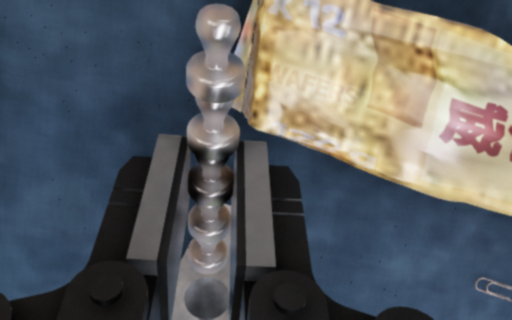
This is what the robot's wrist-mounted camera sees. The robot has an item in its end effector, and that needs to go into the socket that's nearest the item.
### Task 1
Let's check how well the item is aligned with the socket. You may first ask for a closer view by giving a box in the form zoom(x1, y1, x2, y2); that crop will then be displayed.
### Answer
zoom(130, 140, 310, 320)
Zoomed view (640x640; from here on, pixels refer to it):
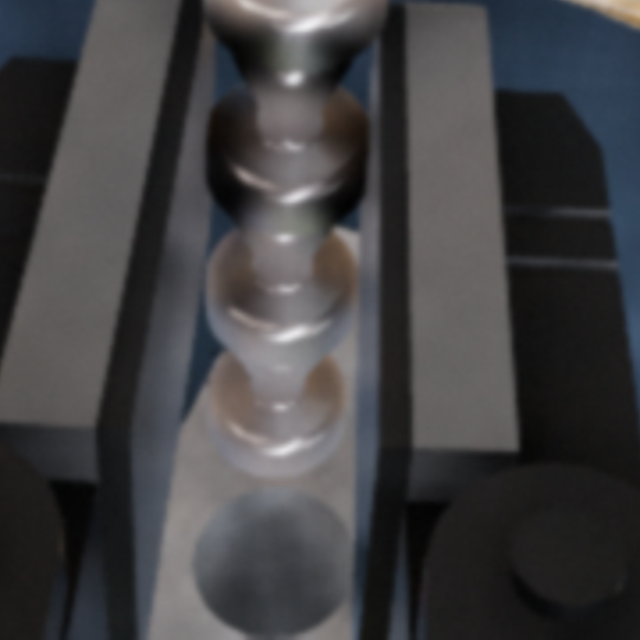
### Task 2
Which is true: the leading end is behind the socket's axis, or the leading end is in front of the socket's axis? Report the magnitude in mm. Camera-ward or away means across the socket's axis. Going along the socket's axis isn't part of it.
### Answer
behind, 2 mm
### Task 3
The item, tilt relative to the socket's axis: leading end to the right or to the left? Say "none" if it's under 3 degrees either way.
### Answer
none
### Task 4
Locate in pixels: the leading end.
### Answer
(276, 420)
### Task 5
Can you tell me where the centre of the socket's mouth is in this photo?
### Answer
(274, 560)
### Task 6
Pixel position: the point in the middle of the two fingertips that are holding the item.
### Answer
(285, 175)
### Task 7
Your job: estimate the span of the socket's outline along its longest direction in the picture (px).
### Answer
163 px
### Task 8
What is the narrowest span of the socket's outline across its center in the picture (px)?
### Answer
149 px
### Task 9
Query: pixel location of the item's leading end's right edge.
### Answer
(345, 420)
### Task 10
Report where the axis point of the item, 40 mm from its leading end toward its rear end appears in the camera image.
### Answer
(291, 89)
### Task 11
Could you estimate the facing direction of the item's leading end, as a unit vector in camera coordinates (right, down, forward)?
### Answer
[-0.10, 0.67, 0.74]
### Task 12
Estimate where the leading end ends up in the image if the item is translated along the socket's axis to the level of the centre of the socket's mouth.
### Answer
(273, 544)
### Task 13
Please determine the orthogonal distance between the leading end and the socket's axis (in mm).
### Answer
2 mm
